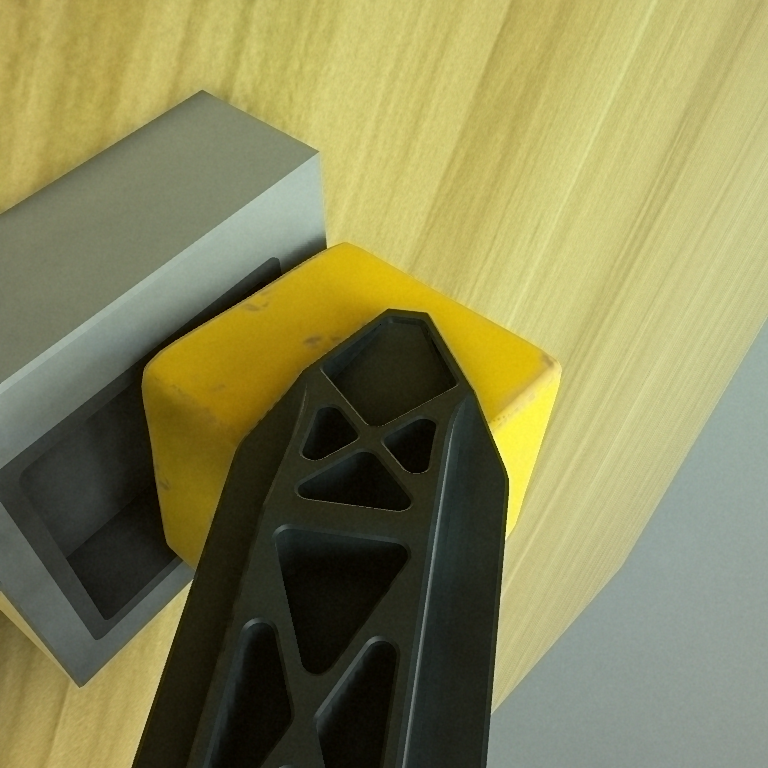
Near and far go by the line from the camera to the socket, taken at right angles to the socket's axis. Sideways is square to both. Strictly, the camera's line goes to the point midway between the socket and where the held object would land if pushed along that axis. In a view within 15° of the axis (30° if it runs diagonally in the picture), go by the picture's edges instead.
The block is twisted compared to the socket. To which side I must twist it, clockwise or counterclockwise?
Counterclockwise

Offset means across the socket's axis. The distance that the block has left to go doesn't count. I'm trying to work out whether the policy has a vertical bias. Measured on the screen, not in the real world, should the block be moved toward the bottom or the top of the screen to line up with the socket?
Bottom

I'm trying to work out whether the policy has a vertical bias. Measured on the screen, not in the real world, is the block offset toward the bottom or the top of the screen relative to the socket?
Top
